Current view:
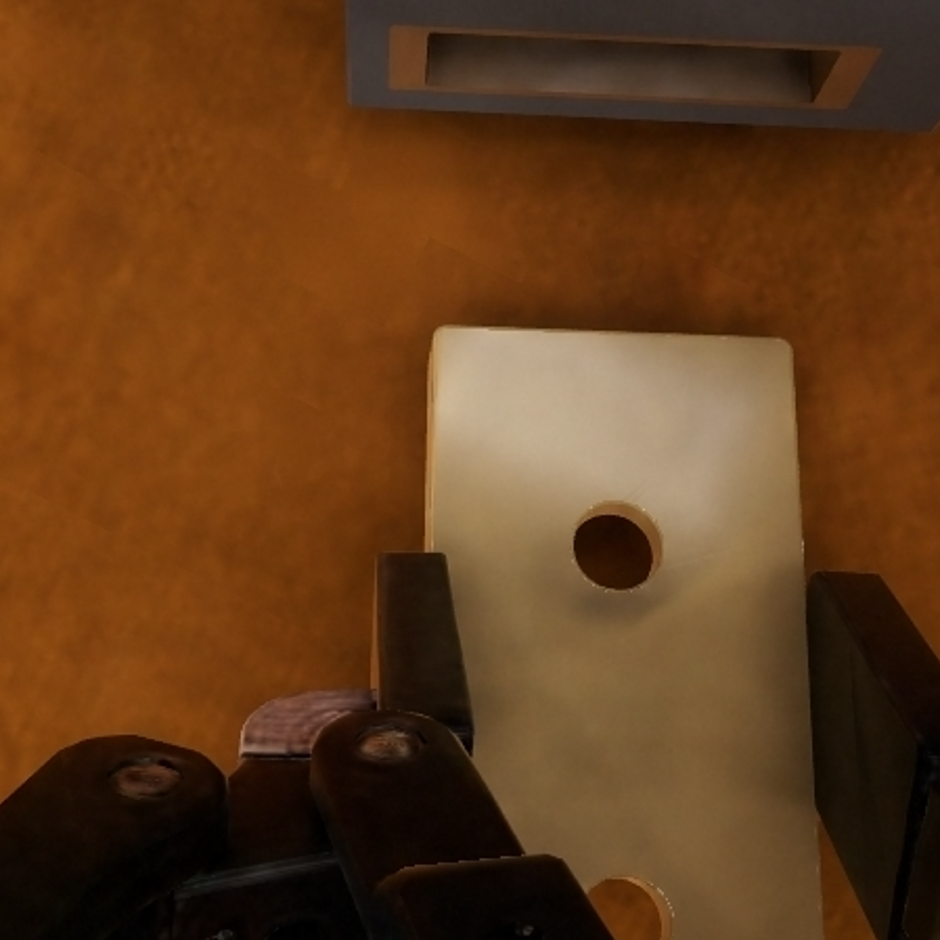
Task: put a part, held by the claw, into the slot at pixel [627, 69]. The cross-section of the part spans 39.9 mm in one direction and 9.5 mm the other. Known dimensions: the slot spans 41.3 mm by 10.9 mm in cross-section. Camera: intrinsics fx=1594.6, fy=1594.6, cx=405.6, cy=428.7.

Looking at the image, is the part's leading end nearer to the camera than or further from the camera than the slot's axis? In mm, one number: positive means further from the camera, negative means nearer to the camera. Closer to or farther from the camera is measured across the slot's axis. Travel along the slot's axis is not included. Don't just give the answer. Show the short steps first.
Leading end at (606,345), slot at (627,69)
Gap along the axis ≈ 21.7 mm
Pushed straight in, it lands at (607,170)
Its miss has a component of 100.5 px further from the camera
Scale that way ≈ 4.27 px/mm
Offset = 100.5 / 4.27 = 23.5 mm
Answer: 23.5
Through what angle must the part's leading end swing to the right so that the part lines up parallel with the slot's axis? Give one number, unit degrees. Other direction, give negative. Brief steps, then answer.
Leading end at (606,345)
50 mm back along its center line: (613,797)
If it were straight, that would be at (605,797)
The difference has a component of 8.7 px to the right
At about 9.71 px/mm, that's 8.7 / 9.71 = 0.9 mm
Its tail end leans asin(0.9 / 50) = 1° that way, so its leading end points to the left
Answer: 1
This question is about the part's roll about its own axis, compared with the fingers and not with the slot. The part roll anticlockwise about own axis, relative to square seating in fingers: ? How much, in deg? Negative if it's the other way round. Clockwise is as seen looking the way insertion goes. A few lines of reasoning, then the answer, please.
Across its leading end, its midline runs from (430,338) to (781,351)
Square in the fingers, that would run from (430,337) to (780,352)
So it's rolled about 1° anticlockwise
Answer: 1
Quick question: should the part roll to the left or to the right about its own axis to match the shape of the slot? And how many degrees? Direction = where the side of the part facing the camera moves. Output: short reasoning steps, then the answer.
Across its leading end, its midline runs from (430,338) to (781,351)
Matched to the slot, that would run from (430,339) to (782,350)
So it's rolled about 1° to the right
Answer: 1° left
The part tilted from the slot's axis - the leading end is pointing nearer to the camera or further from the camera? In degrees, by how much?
1° further
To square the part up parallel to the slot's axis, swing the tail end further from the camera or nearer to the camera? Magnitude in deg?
1° further
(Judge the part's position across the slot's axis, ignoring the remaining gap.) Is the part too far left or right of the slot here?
left
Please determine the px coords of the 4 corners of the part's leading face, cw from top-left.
(433,323), (792,336), (770,365), (428,353)
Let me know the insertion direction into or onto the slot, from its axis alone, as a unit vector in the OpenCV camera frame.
[0.04, -0.96, 0.28]
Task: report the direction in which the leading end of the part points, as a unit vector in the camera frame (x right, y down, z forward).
[0.02, -0.95, 0.30]
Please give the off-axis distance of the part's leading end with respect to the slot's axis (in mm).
23.7
